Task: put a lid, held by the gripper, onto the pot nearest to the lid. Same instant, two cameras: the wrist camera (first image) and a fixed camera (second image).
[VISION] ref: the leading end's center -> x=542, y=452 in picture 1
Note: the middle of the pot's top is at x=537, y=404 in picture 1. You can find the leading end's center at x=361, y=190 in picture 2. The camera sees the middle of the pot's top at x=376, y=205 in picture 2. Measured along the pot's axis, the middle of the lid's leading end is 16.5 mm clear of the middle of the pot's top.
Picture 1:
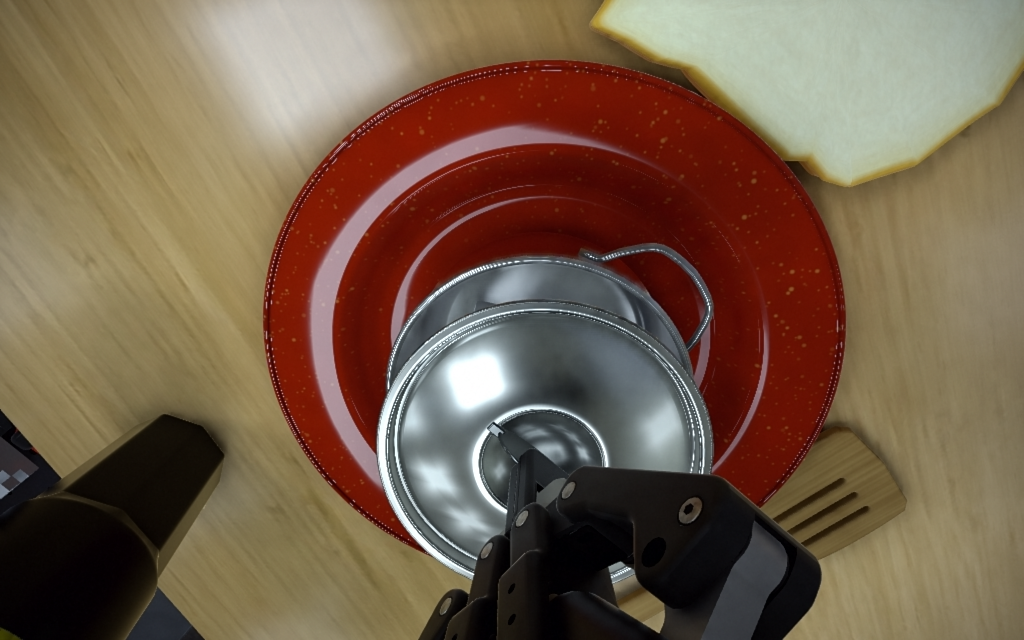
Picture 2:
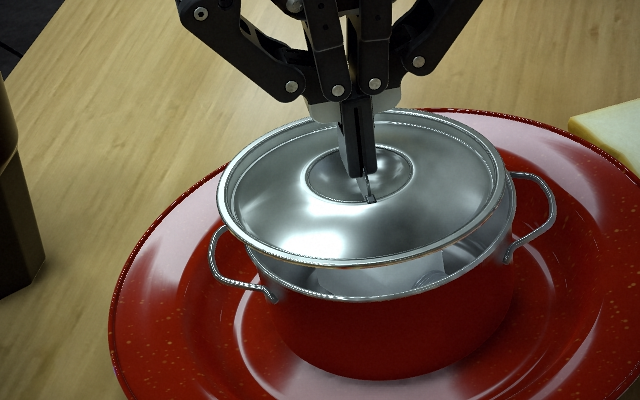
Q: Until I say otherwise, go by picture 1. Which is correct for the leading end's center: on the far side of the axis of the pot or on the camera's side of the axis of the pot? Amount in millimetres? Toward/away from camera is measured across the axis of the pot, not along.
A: 11 mm to the far side
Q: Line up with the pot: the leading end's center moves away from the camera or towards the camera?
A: Towards
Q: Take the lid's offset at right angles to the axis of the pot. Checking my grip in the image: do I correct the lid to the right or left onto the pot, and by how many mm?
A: Left, 2 mm
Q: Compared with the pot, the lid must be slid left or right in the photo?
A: Left
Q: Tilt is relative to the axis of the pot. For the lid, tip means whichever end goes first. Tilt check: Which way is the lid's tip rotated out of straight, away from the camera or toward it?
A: The tip is rotated 6° away from the camera.
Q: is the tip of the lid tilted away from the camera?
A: yes
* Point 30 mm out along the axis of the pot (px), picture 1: x=536, y=451
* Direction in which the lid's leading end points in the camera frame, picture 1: [0.05, -0.31, 0.95]
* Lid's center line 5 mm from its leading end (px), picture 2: x=360, y=180
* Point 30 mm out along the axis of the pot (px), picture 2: x=367, y=150
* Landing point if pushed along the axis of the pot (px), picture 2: x=366, y=220
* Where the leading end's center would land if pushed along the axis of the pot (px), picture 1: x=542, y=427
